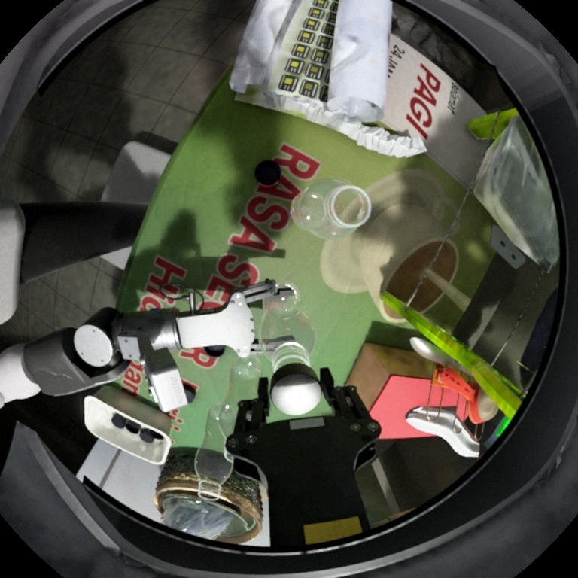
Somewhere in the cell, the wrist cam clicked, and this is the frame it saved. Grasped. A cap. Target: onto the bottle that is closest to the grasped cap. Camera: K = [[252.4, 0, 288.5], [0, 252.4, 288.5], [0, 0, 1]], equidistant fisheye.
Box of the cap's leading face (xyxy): [270, 362, 318, 403]
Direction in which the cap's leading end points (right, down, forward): [-0.06, -0.14, 0.99]
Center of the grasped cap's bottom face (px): (294, 384)
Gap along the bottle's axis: 21 mm
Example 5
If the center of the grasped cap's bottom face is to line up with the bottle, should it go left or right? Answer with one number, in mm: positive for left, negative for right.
0
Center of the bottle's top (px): (292, 371)
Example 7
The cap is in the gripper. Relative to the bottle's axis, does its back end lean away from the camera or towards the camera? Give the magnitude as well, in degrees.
Towards, 8°
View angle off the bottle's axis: 36°
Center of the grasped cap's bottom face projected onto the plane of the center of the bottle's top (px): (292, 369)
